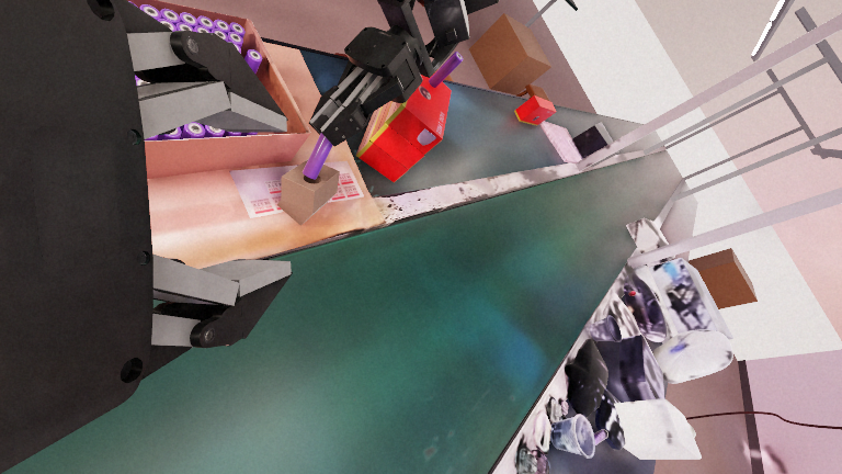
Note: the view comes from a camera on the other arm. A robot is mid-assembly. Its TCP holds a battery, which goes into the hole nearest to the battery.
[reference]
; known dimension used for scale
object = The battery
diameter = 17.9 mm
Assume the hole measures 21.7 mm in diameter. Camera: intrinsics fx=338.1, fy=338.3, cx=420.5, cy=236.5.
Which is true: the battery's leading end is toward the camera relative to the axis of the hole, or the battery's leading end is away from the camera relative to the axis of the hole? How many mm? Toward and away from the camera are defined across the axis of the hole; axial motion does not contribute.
Hard to tell from this view: probably between 12.0 mm toward and 1.0 mm toward. A closer look or another angle would help.
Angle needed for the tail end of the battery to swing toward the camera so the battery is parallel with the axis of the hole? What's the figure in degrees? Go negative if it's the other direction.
22
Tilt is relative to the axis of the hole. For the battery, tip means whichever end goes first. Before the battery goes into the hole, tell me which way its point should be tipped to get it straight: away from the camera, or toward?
Away
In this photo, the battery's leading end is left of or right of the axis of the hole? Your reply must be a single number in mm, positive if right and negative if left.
-4.2
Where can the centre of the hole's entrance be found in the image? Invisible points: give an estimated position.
(312, 178)
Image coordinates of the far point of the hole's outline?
(312, 173)
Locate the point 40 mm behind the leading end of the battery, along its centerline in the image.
(323, 147)
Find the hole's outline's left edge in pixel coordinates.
(303, 177)
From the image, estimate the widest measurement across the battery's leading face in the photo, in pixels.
15 px
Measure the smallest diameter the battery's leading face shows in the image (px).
3 px
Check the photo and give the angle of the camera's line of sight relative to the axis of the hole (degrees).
56°
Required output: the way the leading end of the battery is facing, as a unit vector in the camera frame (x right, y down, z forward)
[-0.50, 0.85, 0.19]
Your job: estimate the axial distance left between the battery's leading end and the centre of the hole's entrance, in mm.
5.4 mm
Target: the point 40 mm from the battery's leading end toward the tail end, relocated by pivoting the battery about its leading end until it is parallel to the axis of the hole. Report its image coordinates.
(311, 147)
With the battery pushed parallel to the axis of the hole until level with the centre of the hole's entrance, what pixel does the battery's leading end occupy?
(308, 179)
